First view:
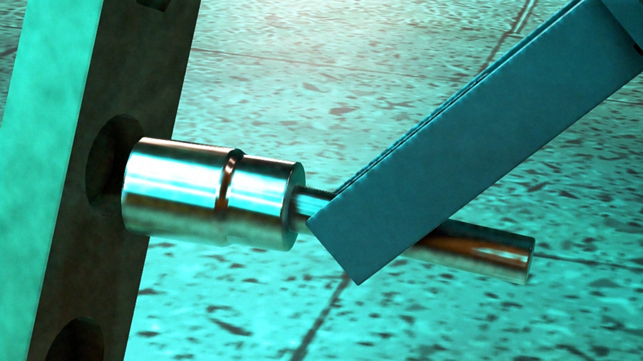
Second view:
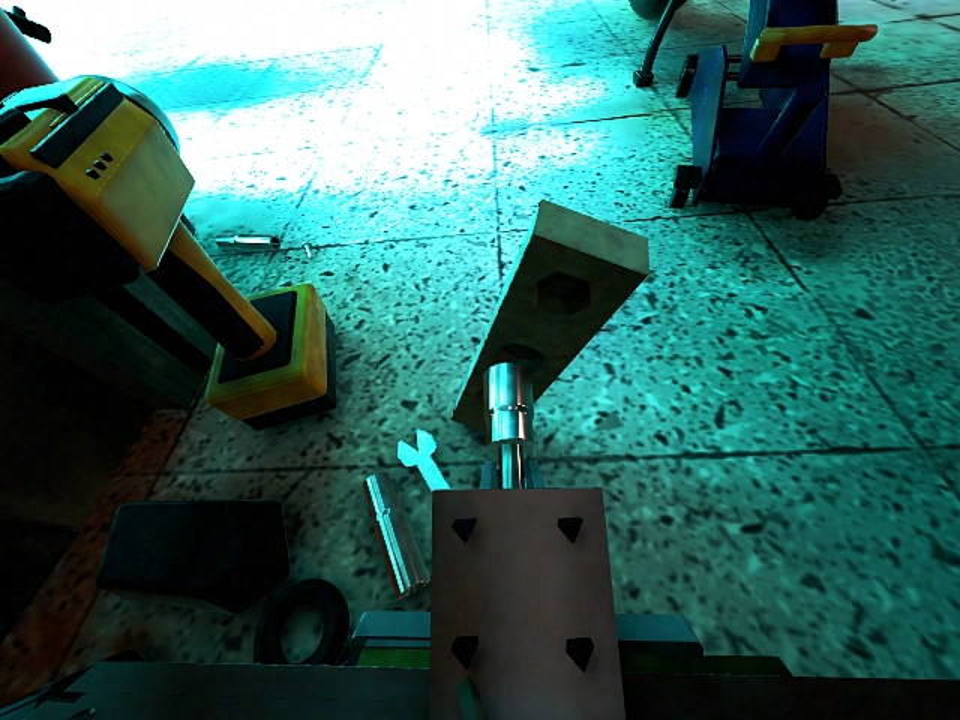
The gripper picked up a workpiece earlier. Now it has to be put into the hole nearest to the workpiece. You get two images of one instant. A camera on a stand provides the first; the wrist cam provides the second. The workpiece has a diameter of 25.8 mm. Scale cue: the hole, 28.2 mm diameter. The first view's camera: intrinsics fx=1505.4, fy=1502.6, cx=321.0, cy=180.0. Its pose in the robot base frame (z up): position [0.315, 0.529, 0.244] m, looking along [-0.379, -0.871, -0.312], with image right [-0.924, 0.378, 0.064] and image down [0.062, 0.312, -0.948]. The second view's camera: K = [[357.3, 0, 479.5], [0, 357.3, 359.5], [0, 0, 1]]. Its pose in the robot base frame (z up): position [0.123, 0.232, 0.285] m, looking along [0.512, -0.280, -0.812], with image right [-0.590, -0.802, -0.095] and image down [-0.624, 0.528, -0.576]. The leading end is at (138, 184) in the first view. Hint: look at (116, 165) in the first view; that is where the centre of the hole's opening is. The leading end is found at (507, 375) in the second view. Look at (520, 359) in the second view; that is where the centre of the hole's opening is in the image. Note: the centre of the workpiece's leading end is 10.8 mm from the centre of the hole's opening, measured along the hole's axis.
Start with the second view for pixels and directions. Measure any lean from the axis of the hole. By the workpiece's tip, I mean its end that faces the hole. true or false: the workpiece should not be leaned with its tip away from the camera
true
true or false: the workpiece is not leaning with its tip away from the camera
false
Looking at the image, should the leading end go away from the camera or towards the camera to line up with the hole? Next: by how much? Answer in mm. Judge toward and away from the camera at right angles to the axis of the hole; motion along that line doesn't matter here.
towards, 2.3 mm
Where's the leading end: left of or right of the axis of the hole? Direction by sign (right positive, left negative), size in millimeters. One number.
-5.2
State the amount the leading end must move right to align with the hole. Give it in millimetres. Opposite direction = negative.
5.2
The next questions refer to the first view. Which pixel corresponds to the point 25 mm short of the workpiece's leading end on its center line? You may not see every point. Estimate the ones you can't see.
(230, 197)
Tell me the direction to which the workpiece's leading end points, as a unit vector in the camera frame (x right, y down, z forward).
[-0.97, -0.14, 0.21]
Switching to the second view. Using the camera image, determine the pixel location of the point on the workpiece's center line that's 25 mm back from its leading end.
(509, 416)
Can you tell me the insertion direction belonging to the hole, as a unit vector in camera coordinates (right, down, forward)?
[0.23, -0.81, 0.54]
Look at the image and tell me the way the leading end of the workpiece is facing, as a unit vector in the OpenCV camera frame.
[0.00, -0.82, 0.58]
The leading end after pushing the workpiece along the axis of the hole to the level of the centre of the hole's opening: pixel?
(510, 359)
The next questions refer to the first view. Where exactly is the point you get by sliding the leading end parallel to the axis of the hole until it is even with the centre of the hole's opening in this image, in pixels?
(104, 176)
